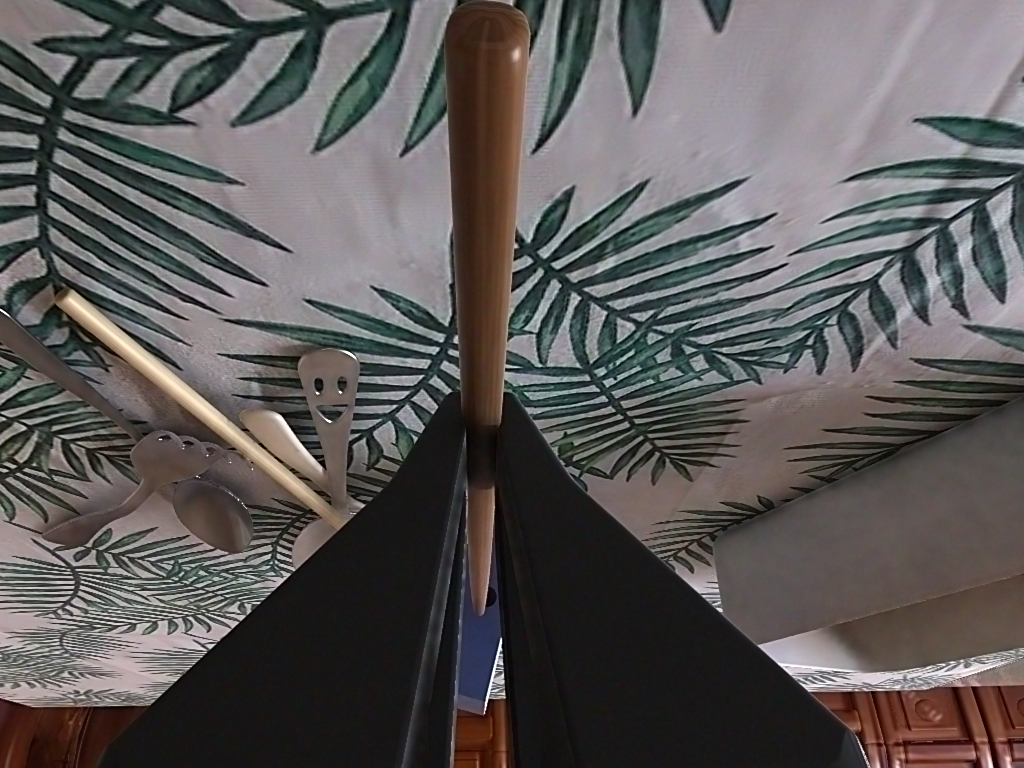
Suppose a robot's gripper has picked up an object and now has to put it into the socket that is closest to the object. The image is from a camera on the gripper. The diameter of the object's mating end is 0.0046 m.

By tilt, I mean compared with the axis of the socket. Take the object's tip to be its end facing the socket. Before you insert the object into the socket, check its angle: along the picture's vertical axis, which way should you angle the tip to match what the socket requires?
Down

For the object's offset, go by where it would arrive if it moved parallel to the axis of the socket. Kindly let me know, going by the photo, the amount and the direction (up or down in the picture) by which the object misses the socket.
Down, 6.2 mm

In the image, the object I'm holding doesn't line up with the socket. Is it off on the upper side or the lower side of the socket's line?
lower

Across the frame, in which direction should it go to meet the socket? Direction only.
right

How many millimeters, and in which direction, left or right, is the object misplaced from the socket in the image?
2.4 mm, left
